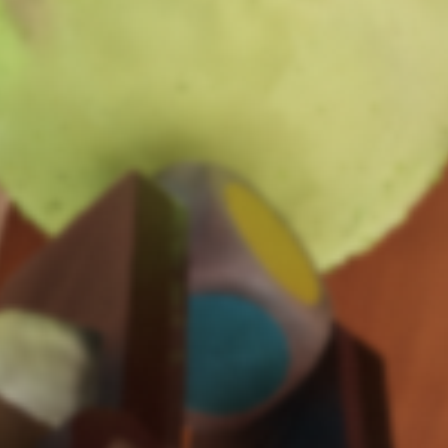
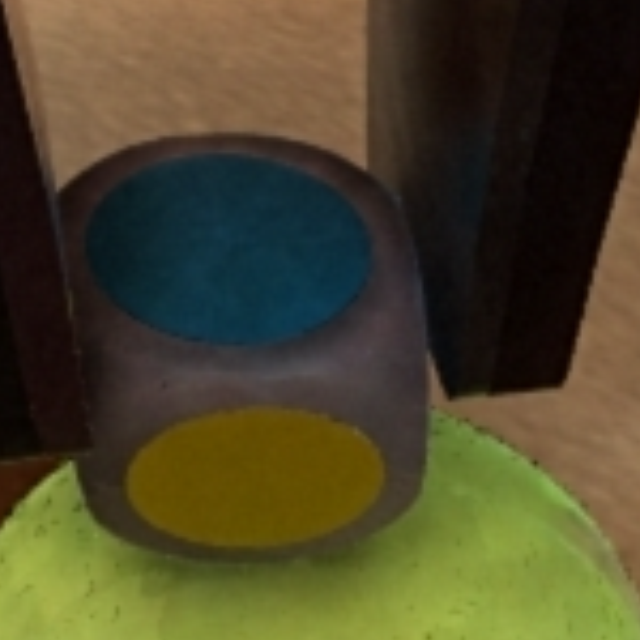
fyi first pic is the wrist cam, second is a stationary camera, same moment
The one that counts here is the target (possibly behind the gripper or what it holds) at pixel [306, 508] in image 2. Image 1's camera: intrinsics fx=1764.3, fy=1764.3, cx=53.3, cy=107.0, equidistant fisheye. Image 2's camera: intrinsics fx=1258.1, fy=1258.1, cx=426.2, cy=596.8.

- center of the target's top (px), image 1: (195, 189)
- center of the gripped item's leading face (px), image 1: (195, 242)
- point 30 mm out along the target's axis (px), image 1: (178, 388)
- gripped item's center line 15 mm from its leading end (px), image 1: (202, 327)
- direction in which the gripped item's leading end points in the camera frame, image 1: [0.02, -0.50, 0.87]
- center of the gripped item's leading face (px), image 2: (247, 448)
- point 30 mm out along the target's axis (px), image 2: (308, 108)
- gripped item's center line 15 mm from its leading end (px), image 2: (243, 292)
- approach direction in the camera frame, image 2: [-0.08, 0.60, 0.79]
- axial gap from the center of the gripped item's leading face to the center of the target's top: 3.1 mm
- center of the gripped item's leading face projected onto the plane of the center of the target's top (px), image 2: (249, 480)
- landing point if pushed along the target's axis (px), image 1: (196, 224)
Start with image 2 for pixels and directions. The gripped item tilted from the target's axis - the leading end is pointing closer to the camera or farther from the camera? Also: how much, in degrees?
farther, 8 deg
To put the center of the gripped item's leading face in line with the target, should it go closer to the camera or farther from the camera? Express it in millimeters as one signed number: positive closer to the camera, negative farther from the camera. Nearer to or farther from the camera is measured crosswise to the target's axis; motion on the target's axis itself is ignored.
2.7
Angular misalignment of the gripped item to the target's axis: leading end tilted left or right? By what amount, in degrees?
left, 1 deg
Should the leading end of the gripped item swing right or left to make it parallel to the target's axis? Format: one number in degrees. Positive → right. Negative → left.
1
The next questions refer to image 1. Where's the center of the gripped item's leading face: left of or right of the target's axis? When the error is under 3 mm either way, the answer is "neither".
neither
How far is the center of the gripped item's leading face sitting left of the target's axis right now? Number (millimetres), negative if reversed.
-0.4
